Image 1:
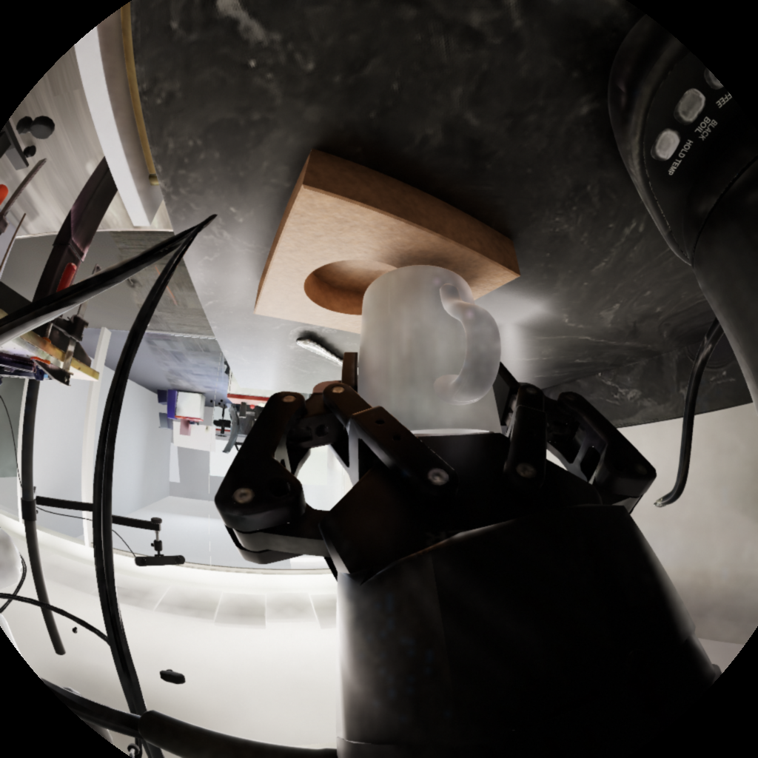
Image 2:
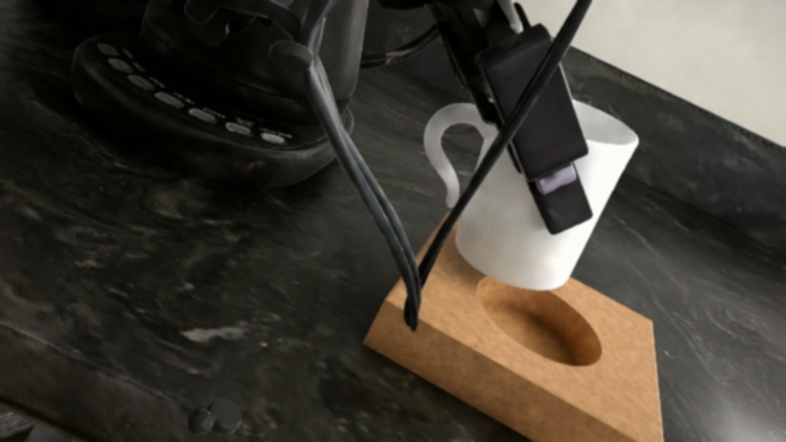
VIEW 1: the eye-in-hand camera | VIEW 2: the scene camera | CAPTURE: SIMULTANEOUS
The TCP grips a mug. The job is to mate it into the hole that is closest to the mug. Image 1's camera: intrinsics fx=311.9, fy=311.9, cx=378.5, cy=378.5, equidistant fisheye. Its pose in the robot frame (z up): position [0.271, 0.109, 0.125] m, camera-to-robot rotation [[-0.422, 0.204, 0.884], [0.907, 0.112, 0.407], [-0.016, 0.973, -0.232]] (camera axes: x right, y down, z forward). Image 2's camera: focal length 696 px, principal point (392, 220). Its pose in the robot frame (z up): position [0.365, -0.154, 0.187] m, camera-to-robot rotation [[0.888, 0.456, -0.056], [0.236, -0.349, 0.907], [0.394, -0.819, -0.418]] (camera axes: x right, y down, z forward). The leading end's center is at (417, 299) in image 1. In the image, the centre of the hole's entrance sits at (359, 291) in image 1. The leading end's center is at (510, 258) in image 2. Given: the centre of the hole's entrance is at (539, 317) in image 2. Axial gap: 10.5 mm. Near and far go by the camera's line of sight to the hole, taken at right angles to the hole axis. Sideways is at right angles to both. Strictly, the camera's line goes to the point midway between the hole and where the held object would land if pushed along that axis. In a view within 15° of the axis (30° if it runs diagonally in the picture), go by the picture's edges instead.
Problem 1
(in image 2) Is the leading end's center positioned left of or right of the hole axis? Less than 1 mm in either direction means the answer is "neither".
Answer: left
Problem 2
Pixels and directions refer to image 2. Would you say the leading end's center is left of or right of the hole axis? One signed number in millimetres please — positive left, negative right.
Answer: 28.6
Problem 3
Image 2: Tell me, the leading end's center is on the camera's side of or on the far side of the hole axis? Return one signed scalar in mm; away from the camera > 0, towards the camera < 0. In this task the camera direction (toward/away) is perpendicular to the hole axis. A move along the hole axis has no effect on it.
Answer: 22.9
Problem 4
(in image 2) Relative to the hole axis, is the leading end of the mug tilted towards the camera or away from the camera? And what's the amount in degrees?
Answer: away, 4°
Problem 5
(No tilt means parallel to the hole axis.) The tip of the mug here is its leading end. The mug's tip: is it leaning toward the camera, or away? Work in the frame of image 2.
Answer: away
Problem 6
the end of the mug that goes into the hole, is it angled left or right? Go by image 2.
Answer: right
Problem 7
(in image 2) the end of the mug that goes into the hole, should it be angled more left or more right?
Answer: left
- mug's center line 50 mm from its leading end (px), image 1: (423, 378)
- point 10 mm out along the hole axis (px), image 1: (359, 305)
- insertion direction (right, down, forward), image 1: [0.02, -0.97, 0.23]
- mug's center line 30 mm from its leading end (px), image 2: (529, 210)
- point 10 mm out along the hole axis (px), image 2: (548, 302)
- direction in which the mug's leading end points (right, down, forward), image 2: [-0.25, 0.86, 0.44]
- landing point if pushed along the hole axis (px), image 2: (501, 273)
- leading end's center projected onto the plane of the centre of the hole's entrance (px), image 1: (417, 284)
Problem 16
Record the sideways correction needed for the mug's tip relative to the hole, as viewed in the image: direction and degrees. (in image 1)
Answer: Right, 2°
